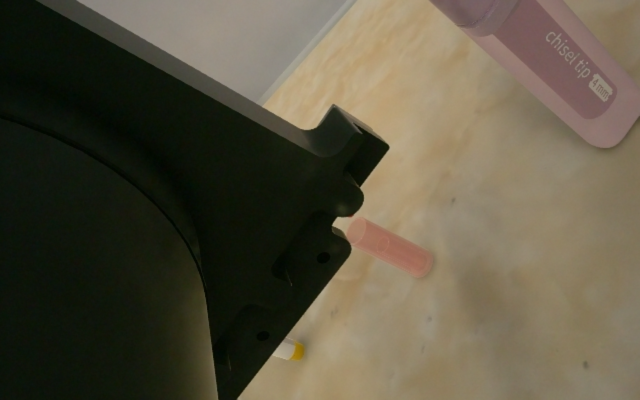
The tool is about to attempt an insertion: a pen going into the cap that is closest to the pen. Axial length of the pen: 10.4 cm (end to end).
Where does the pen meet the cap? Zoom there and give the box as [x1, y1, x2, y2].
[310, 180, 410, 280]
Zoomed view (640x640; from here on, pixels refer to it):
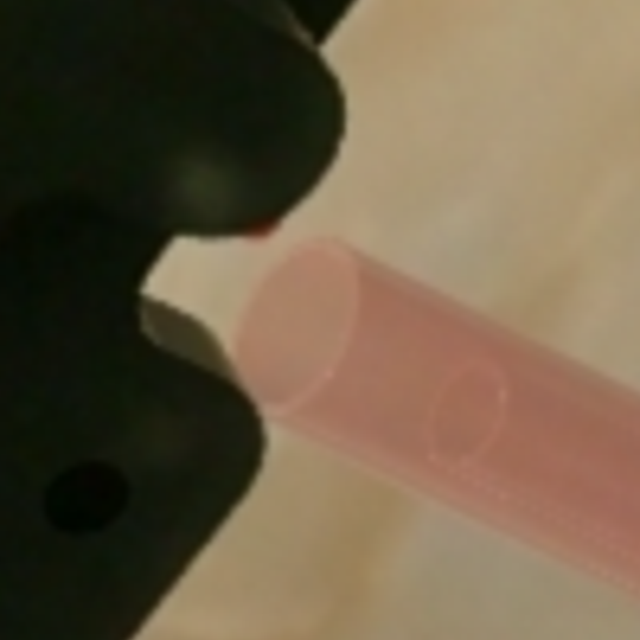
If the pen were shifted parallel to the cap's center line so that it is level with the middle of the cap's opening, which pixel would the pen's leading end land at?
(341, 260)
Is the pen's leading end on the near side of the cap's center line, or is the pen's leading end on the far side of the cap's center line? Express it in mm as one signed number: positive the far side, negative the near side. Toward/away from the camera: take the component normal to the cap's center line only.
-1.6
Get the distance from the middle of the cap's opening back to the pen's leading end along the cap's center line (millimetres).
5.5 mm
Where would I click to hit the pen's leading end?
(277, 228)
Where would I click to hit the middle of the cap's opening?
(292, 326)
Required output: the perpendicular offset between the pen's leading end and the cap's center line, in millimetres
5.4 mm
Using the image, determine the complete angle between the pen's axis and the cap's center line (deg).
0°
